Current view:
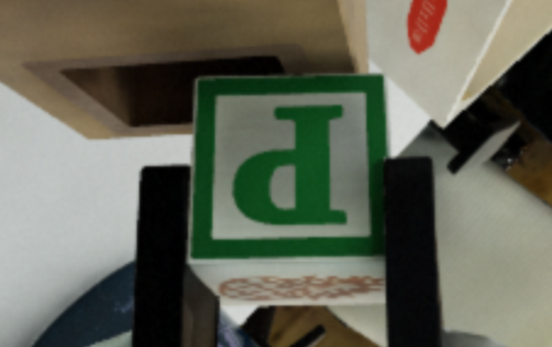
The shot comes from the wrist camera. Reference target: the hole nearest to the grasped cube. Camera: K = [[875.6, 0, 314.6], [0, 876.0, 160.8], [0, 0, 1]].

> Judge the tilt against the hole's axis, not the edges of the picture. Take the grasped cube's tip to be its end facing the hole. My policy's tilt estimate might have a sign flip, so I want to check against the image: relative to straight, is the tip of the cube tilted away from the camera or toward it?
The tip is tilted away from the camera.
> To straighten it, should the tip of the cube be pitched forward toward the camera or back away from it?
The tip should be pitched forward toward the camera.
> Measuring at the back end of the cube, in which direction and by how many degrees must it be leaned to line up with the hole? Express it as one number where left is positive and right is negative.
-2°
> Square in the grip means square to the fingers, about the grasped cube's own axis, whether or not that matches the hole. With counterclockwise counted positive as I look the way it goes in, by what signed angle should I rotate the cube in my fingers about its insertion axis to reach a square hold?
6°
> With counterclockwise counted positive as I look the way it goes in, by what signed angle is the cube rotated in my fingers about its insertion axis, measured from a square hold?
-6°
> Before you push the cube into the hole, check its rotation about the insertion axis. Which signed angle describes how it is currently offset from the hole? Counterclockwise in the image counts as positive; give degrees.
-6°
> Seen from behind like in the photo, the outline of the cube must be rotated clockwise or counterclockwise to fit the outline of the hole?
counterclockwise
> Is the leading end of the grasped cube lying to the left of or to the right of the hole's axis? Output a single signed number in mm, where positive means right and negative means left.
+17
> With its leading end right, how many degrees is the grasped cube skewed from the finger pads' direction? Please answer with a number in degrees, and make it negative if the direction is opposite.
0
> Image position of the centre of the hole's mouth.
[194, 95]
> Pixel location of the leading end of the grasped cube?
[295, 112]
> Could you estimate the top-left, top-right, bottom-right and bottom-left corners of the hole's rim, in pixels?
[56, 70], [276, 54], [307, 116], [129, 127]
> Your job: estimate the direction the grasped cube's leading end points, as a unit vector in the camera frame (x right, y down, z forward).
[-0.01, -0.93, 0.37]
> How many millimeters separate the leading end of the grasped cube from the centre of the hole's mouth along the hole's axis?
3 mm
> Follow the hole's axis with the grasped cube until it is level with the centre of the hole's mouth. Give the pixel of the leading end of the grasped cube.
[295, 97]
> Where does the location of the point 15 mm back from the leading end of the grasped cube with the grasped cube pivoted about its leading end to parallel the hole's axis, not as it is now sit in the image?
[297, 201]
